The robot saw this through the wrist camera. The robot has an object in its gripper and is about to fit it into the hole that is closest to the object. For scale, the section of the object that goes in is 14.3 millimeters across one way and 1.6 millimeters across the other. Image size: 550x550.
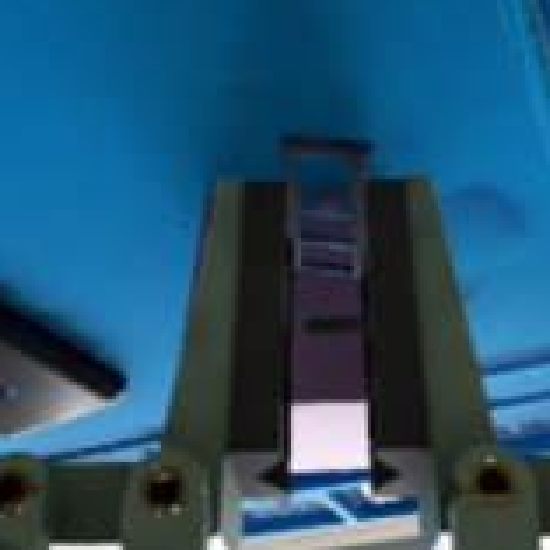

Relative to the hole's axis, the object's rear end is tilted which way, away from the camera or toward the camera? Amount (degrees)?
5° toward
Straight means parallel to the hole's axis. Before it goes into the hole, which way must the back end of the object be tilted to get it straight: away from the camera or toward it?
The back end must be tilted 5° away from the camera.
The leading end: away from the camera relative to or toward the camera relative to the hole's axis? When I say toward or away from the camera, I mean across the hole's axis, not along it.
Toward
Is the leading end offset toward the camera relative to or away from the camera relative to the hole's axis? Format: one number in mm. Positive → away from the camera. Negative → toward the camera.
-6.9
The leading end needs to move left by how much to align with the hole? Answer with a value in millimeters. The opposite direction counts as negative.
0.0
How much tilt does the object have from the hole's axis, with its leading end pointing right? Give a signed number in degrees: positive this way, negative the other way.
-3
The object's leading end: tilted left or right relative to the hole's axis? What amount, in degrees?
3° left
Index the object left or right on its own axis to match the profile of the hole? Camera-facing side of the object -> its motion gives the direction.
Right
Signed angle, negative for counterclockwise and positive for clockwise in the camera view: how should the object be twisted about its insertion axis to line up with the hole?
-9°
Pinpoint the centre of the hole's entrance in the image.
[338, 324]
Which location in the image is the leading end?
[329, 269]
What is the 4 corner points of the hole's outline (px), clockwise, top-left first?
[303, 318], [372, 315], [373, 330], [303, 333]
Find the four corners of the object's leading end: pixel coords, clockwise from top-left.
[297, 262], [363, 269], [361, 276], [295, 269]
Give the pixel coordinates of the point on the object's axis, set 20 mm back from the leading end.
[324, 208]
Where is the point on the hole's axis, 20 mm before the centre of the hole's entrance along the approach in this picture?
[330, 275]
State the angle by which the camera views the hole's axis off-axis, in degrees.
34
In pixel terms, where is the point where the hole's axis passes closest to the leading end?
[324, 244]
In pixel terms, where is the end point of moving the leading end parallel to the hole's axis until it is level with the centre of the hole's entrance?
[342, 348]
